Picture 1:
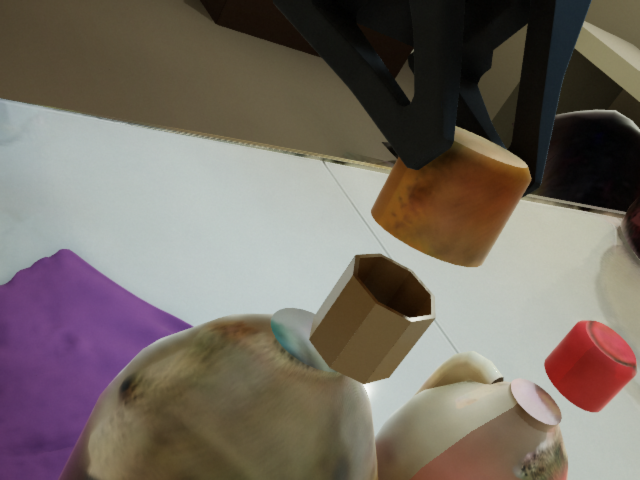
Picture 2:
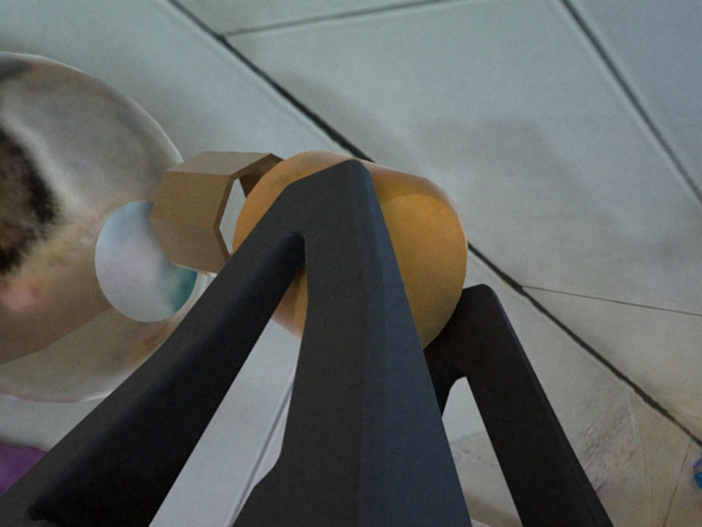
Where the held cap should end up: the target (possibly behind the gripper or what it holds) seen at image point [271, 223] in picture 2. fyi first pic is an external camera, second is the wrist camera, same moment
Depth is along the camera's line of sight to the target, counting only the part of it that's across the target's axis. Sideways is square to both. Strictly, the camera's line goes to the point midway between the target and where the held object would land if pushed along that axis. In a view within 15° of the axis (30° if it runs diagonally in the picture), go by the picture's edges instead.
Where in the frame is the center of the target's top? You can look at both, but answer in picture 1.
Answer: [395, 285]

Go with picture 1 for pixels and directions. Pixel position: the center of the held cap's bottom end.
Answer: [427, 235]

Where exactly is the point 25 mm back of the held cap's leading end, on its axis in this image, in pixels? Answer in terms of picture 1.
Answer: [467, 153]

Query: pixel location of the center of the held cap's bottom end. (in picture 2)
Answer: [311, 239]

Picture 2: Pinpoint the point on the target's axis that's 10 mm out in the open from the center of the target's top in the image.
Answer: [302, 227]

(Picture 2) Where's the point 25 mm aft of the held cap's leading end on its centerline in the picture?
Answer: [393, 280]

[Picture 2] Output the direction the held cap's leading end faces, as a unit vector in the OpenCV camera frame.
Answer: [-0.57, -0.30, 0.76]

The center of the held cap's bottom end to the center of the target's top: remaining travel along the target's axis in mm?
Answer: 16.9 mm

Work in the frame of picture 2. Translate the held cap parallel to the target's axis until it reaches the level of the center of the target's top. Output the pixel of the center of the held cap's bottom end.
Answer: [258, 230]

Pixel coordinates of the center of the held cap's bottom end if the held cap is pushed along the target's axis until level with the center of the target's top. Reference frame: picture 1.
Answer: [395, 279]

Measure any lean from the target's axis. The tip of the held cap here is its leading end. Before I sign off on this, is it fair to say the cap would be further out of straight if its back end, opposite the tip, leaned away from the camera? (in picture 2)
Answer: No

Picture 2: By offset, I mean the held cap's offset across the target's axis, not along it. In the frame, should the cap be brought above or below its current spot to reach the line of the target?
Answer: Above

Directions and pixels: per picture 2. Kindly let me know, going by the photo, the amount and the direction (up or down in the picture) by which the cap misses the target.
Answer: Down, 2.0 mm

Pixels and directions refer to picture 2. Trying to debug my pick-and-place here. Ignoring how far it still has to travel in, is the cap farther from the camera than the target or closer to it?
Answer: Closer

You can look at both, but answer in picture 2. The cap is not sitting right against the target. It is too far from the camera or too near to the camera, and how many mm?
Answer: Too near to the camera, by 3.1 mm.

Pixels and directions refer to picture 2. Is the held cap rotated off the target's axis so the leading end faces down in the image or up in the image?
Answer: Up
